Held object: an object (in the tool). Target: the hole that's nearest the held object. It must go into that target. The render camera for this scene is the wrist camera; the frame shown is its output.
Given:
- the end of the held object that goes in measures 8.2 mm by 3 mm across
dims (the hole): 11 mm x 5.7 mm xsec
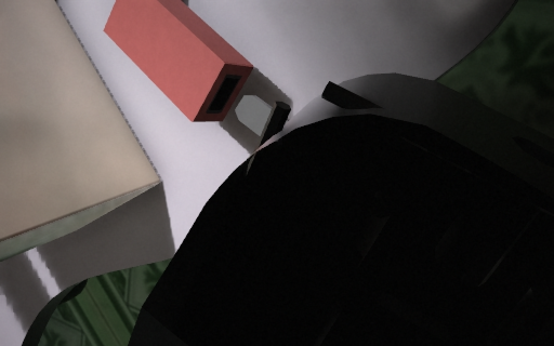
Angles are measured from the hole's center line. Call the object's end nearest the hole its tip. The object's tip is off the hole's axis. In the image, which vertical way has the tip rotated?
Down

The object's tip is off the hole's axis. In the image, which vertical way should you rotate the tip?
Up

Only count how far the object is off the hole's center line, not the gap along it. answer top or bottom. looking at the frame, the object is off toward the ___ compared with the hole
top

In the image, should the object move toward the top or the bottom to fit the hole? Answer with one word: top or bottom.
bottom

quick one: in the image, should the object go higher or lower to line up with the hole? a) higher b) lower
b

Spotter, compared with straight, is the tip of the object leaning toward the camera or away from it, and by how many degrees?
Toward the camera, 4°
